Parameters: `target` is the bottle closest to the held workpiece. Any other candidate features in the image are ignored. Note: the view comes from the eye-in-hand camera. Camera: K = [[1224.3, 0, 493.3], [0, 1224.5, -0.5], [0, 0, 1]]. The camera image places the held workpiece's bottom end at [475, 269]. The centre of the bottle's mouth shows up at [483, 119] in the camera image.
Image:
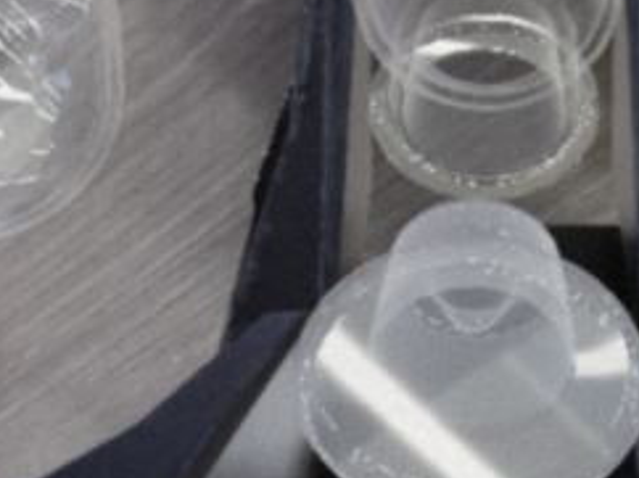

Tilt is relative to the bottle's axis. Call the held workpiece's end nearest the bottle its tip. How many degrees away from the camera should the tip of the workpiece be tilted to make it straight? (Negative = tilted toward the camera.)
-9°

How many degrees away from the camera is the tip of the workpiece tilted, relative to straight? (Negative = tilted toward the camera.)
9°
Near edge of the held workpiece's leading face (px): [476, 197]
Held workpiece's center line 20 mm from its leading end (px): [471, 385]
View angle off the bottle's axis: 40°
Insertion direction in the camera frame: [0.01, -0.57, 0.82]
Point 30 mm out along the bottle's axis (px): [480, 277]
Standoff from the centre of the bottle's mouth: 29 mm
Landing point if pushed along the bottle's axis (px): [478, 117]
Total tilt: 9°
